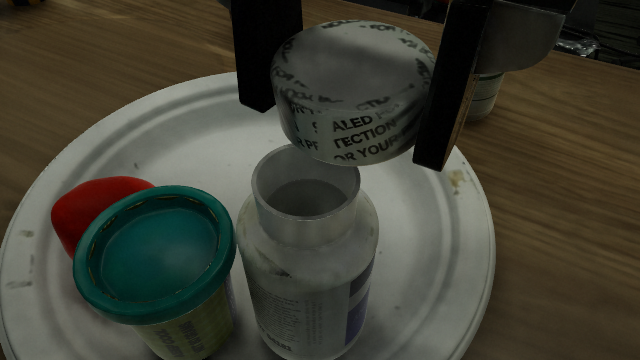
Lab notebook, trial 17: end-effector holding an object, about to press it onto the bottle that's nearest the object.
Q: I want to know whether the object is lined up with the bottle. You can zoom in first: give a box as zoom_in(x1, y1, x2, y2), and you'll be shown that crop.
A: zoom_in(200, 20, 540, 360)
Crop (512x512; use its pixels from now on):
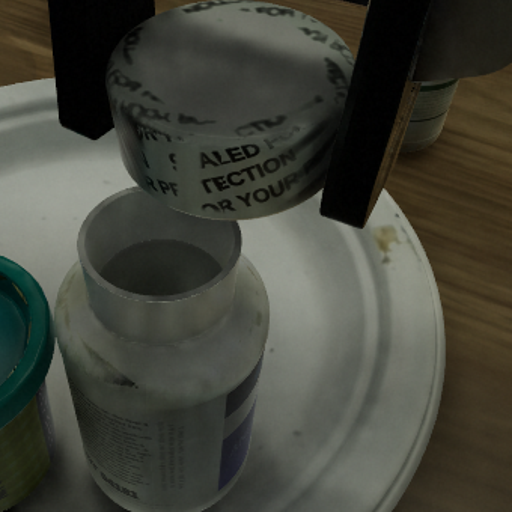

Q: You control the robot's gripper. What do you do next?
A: Swing the object's rear end 3 deg right and 3 deg away from the camera, pivoting on its leading end. Shift the object 13 mm left and 6 mm towards the camera. Then slide it straight on.
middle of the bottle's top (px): [159, 236]
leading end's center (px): [230, 144]
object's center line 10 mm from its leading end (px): [231, 98]
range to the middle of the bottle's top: 12.2 cm
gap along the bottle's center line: 17 mm
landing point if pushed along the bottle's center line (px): [225, 214]
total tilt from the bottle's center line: 4 deg
